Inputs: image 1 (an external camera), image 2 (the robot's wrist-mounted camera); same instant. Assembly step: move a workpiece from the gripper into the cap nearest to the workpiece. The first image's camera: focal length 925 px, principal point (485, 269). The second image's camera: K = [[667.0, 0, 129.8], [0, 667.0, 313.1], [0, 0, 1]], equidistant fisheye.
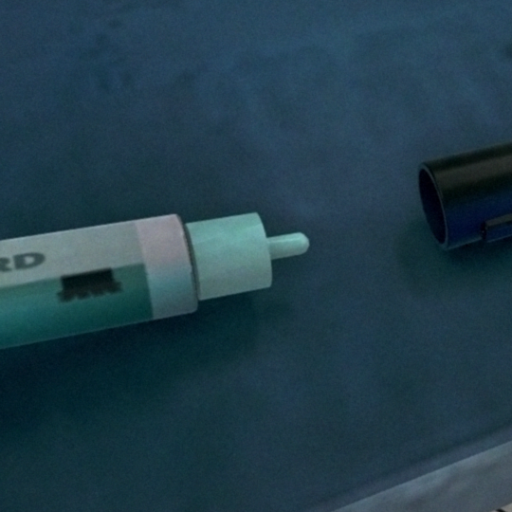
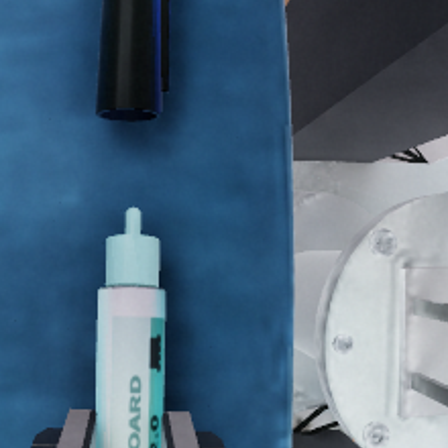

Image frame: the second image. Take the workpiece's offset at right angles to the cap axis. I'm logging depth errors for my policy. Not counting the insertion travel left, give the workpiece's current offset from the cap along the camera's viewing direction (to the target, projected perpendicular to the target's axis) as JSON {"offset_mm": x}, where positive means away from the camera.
{"offset_mm": -1.7}

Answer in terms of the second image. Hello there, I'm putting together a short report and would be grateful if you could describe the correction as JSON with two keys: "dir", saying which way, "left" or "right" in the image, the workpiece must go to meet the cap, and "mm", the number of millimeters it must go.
{"dir": "left", "mm": 1.7}

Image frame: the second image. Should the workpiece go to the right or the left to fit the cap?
It should go to the left.

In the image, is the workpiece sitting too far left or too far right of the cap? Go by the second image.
Right

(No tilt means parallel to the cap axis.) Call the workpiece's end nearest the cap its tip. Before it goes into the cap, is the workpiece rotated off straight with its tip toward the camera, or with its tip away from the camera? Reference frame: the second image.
It's rotated with its tip away from the camera.

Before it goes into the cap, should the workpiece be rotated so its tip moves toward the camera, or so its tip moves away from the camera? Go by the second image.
It should be rotated so its tip moves toward the camera.
